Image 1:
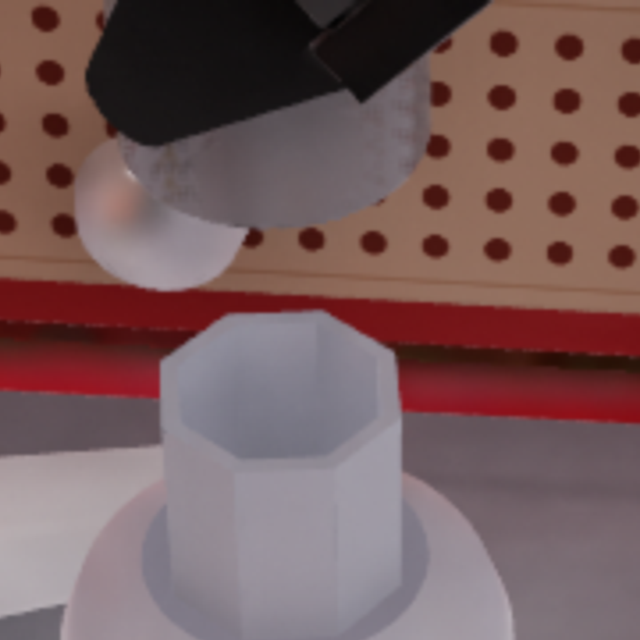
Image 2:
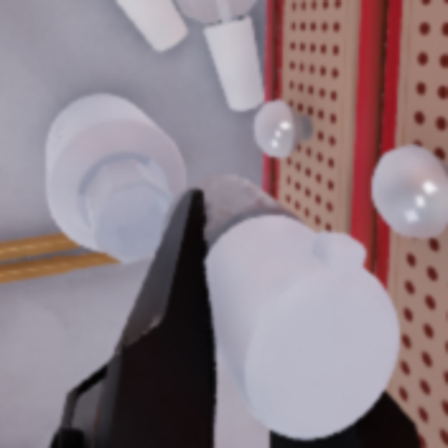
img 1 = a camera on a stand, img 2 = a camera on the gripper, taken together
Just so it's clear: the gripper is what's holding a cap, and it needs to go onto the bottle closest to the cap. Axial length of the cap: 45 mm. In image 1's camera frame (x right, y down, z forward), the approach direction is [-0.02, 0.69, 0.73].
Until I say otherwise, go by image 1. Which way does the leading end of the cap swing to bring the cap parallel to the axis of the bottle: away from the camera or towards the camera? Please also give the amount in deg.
0°

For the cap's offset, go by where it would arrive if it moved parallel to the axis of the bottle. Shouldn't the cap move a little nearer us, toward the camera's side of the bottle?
Yes

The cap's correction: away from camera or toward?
Toward the camera.

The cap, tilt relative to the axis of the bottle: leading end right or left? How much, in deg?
1° right

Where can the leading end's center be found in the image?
(275, 136)

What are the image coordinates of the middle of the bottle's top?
(279, 389)

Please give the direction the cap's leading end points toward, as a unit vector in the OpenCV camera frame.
[0.00, 0.69, 0.73]

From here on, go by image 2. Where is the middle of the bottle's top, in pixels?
(135, 221)

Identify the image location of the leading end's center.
(216, 230)

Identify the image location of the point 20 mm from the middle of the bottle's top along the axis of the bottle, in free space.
(153, 260)

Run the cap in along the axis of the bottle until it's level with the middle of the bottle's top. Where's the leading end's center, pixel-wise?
(199, 208)

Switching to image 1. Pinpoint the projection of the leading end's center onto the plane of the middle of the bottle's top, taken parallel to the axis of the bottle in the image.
(279, 266)

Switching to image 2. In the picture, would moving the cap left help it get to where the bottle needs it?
Yes
